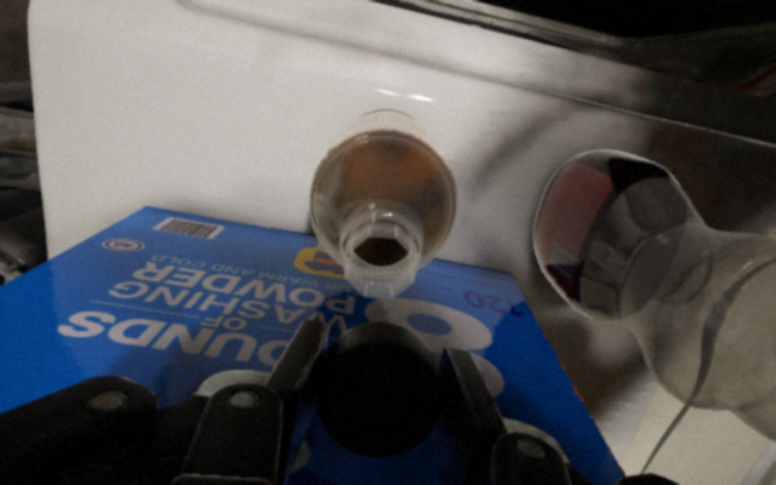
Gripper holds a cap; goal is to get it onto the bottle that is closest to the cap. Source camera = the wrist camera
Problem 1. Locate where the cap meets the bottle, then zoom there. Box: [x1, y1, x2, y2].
[250, 205, 530, 485]
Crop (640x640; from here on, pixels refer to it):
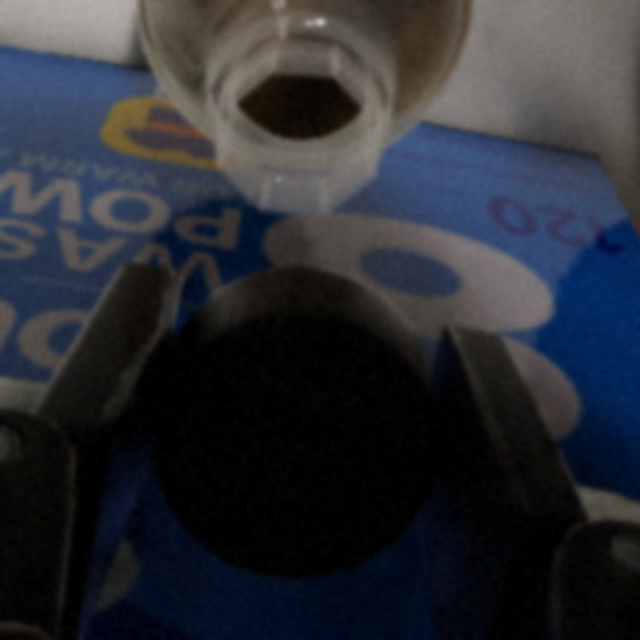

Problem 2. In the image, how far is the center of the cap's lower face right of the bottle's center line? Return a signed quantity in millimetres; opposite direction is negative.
+1.3

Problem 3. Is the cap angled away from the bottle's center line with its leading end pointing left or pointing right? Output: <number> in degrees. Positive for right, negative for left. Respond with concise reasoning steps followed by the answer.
Leading end at [297, 392]
10 mm back along its center line: [296, 438]
If it were straight, that would be at [294, 455]
The difference has a component of 1.3 px right
At about 9.73 px/mm, that's 1.3 / 9.73 = 0.1 mm
Its back end leans asin(0.1 / 10) = 1° that way, so its leading end points left
Answer: -1

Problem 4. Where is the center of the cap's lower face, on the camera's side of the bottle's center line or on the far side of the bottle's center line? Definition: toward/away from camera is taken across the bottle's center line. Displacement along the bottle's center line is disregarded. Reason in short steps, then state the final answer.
Leading end at [297, 392], bottle at [298, 142]
Gap along the axis ≈ 35.9 mm
Pushed straight on, it lands at [303, 231]
Its miss has a component of 88.5 px away from the camera
Scale that way ≈ 6.23 px/mm
Offset = 88.5 / 6.23 = 14.2 mm
Answer: far side

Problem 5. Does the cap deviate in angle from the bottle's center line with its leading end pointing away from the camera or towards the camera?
away

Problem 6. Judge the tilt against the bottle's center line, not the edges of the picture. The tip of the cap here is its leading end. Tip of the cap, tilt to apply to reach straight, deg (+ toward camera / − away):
12°
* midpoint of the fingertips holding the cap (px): [301, 369]
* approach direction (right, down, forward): [0.01, -0.37, 0.93]
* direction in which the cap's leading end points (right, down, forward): [-0.01, -0.17, 0.99]
